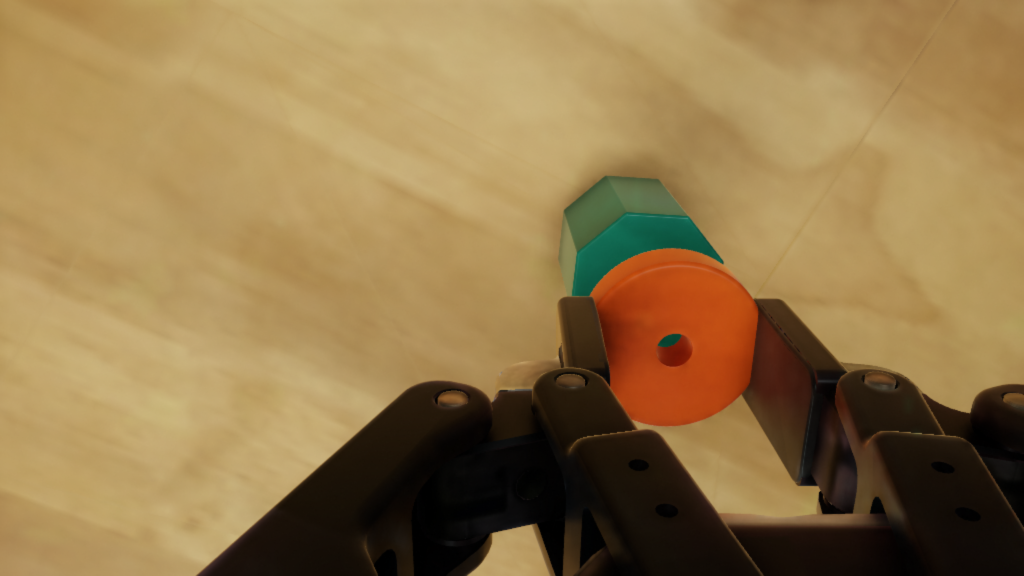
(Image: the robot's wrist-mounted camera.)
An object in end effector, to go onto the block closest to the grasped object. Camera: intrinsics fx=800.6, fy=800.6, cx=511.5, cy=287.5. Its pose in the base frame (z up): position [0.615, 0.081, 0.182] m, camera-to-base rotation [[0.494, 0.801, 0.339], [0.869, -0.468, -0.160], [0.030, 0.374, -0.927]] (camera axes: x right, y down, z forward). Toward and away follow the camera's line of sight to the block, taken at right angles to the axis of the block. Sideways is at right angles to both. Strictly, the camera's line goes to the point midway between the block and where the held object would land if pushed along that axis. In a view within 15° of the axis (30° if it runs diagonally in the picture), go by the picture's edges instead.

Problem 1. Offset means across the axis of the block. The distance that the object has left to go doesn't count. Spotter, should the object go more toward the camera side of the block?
No
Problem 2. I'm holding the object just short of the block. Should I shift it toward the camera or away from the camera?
I should shift it away from the camera.
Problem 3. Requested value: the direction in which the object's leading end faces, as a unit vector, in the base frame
[0.03, 0.01, -1.00]
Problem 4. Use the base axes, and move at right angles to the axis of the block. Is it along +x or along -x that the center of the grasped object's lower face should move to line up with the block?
+x
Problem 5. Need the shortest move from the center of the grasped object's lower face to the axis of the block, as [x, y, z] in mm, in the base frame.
[3.0, 0.5, 0.0]
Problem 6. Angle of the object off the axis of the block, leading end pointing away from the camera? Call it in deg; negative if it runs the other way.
2
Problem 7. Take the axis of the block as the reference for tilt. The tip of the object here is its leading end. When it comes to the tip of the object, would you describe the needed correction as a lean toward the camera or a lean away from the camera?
Toward
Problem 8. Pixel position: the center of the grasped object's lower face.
x=664, y=329
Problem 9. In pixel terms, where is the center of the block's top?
x=646, y=286
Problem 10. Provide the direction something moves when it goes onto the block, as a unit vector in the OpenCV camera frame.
[-0.03, -0.37, 0.93]
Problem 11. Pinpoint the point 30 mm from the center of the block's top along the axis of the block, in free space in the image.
x=672, y=337
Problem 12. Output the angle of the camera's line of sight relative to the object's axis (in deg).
26 deg
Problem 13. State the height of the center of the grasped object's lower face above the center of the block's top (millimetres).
30.9 mm
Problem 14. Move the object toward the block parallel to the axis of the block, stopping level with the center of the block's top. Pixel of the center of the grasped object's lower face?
x=639, y=277
